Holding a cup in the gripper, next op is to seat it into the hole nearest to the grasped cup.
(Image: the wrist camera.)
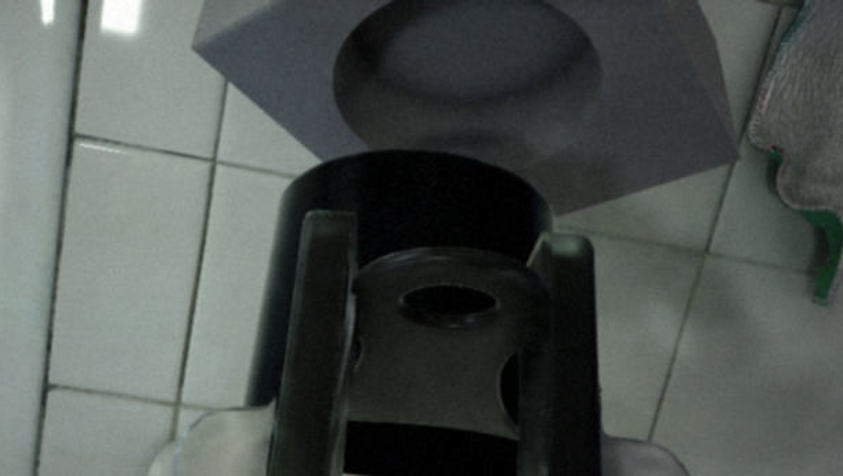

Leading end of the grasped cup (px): [416, 215]
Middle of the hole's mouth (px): [465, 94]
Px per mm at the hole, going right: 3.6
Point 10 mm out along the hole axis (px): [465, 121]
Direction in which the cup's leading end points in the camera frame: [0.07, -0.91, 0.41]
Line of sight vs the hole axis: 46°
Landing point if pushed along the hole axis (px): [423, 105]
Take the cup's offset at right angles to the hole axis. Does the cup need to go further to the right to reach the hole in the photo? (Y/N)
Y
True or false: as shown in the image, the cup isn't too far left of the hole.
False
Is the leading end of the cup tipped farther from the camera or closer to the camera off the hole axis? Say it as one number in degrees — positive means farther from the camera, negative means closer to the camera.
-9
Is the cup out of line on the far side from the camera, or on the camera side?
On the far side from the camera, 5.2 mm.
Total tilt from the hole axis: 9°
